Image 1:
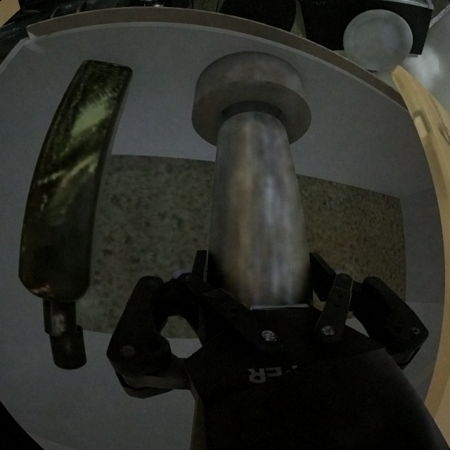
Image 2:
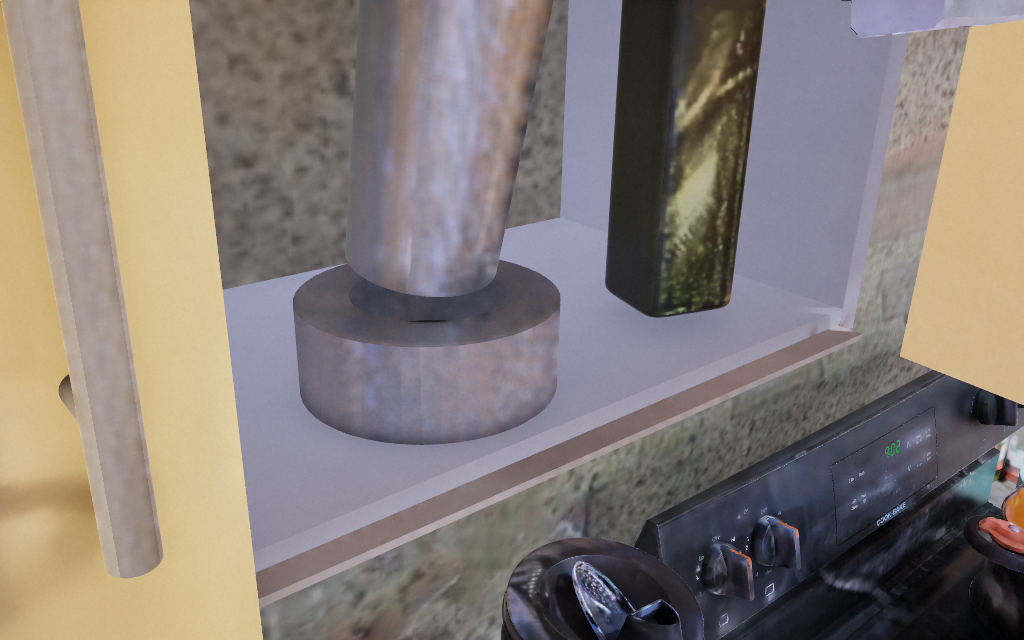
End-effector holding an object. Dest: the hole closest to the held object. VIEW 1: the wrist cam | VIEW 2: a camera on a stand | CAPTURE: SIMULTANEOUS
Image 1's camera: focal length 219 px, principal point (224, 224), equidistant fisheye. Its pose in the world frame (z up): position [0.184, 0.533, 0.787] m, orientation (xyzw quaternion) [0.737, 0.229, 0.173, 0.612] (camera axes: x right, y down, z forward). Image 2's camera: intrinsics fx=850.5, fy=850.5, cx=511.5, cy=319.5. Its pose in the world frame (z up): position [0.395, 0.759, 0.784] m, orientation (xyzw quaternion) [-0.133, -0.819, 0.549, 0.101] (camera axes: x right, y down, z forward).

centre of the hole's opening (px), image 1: (251, 124)
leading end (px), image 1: (252, 137)
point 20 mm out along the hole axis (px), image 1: (252, 139)
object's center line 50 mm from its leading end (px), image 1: (255, 176)
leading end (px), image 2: (421, 261)
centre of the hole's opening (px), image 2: (428, 292)
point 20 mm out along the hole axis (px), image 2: (427, 251)
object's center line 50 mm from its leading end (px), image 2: (435, 159)
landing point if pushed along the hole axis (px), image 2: (422, 290)
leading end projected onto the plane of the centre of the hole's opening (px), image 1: (251, 126)

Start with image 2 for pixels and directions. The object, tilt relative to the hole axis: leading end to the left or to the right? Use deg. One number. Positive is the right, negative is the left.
-8

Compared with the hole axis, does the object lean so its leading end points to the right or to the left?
left

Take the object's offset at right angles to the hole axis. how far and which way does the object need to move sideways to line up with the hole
3.0 mm right

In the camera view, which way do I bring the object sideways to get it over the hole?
To the right

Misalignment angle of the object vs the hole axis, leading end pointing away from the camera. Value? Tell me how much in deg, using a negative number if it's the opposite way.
+8

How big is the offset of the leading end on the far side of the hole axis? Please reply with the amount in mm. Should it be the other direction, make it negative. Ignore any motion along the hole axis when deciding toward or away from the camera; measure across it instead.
+2.2

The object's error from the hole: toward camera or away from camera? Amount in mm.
Away from camera, 2.2 mm.
